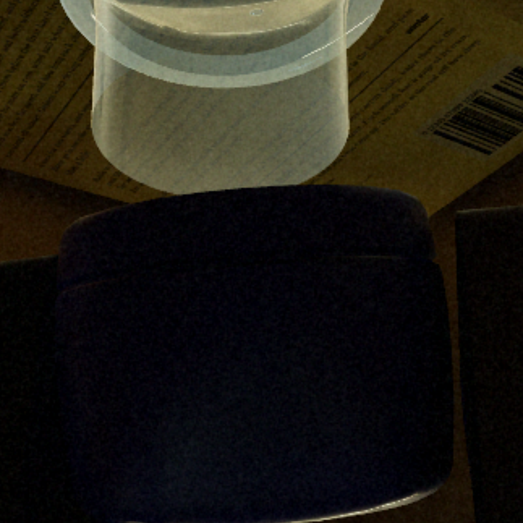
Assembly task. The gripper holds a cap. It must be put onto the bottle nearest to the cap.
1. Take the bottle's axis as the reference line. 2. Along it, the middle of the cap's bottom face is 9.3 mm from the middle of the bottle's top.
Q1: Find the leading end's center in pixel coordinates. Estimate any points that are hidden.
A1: [243, 219]
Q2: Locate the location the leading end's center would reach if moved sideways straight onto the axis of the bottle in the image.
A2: [219, 223]
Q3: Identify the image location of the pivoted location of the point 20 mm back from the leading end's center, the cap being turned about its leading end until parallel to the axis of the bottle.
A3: [244, 463]
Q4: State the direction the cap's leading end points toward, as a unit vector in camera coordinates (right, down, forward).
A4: [-0.08, -0.97, 0.25]
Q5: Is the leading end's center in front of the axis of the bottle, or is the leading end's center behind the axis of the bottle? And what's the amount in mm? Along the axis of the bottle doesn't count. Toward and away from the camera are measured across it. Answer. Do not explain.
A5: In front, 0.6 mm
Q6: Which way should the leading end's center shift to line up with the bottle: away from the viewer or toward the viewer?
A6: Away
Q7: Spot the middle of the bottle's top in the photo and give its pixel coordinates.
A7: [220, 133]
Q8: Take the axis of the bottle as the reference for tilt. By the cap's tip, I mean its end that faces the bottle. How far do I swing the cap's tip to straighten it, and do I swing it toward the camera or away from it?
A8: 22°, away from the camera
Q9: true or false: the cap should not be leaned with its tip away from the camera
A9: false
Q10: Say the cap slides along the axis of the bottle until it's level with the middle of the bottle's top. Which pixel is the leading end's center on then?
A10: [242, 128]
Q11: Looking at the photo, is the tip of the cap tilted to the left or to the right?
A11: To the left.
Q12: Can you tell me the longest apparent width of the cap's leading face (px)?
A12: 367 px
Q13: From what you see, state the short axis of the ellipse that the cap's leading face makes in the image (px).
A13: 57 px
